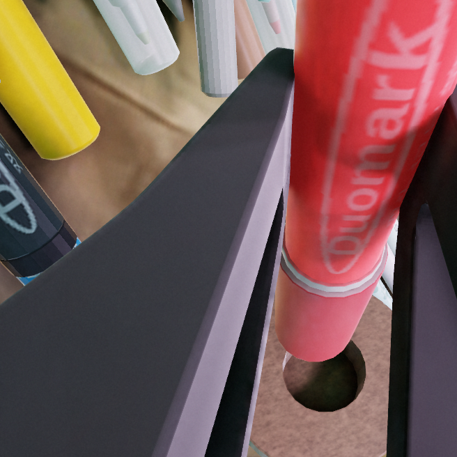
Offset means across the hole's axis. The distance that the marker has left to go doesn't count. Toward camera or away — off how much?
3.8 mm away from the camera.
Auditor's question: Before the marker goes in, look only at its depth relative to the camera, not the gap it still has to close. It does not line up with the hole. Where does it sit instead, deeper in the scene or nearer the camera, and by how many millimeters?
Deeper in the scene, 3.8 mm
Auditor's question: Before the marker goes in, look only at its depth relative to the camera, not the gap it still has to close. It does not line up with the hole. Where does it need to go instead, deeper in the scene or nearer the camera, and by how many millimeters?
Nearer the camera, 3.8 mm
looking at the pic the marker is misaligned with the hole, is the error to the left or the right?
to the left
